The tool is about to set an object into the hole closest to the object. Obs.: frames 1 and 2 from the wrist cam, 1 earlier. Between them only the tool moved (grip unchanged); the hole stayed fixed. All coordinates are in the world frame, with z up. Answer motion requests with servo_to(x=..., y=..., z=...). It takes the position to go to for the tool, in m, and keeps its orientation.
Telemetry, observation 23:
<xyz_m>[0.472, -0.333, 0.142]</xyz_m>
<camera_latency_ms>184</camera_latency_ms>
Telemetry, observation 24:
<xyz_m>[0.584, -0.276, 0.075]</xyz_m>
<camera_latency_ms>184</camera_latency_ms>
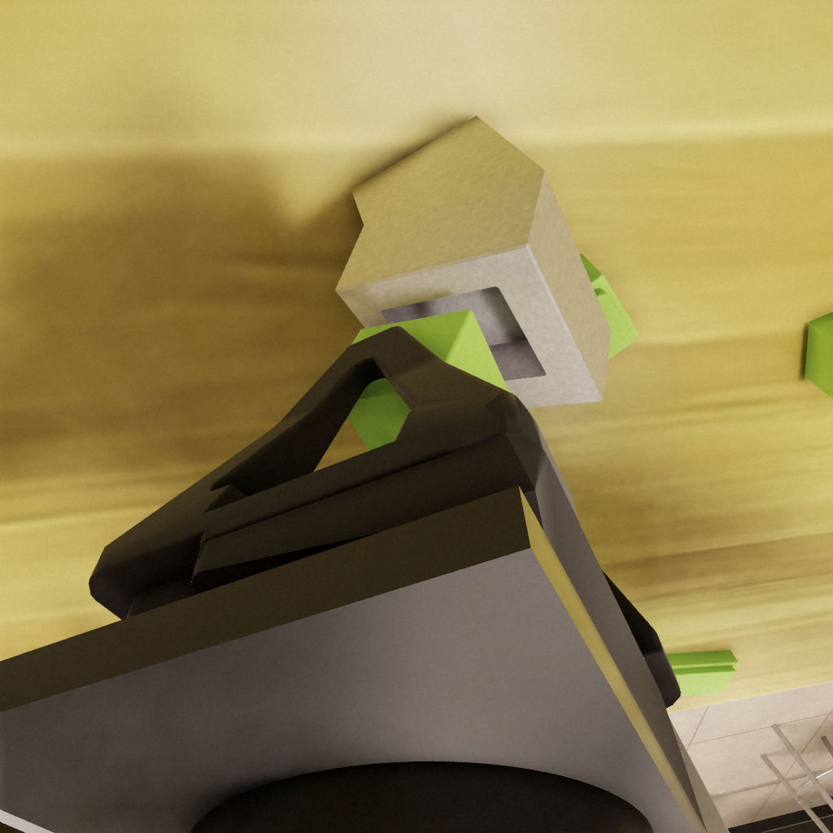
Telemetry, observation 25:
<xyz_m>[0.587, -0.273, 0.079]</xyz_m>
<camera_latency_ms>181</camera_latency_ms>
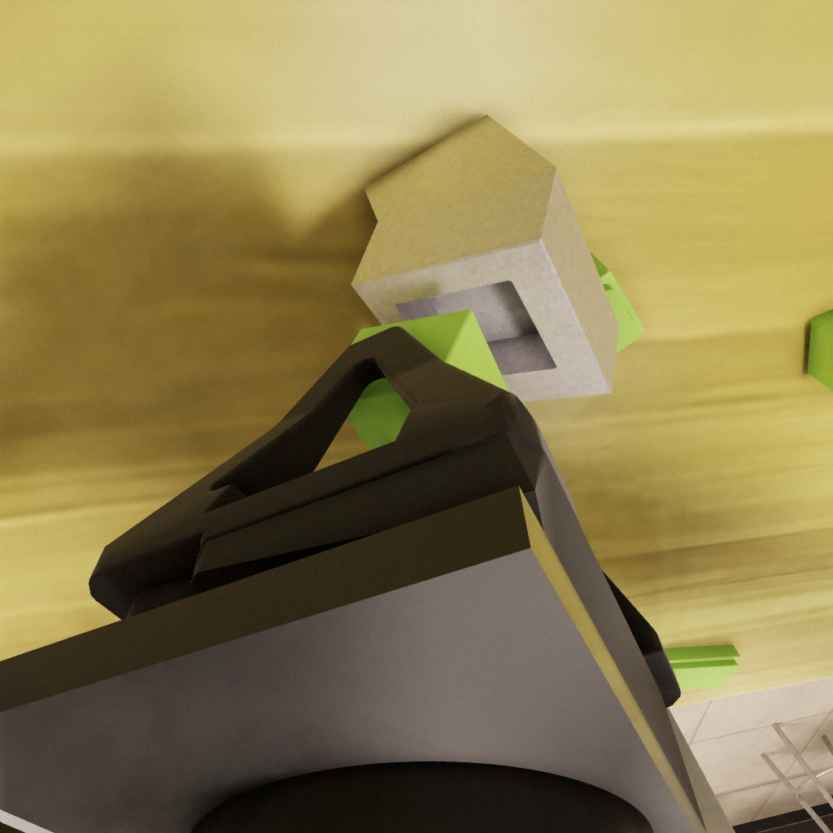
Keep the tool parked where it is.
servo_to(x=0.587, y=-0.273, z=0.079)
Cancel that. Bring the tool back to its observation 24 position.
servo_to(x=0.584, y=-0.276, z=0.075)
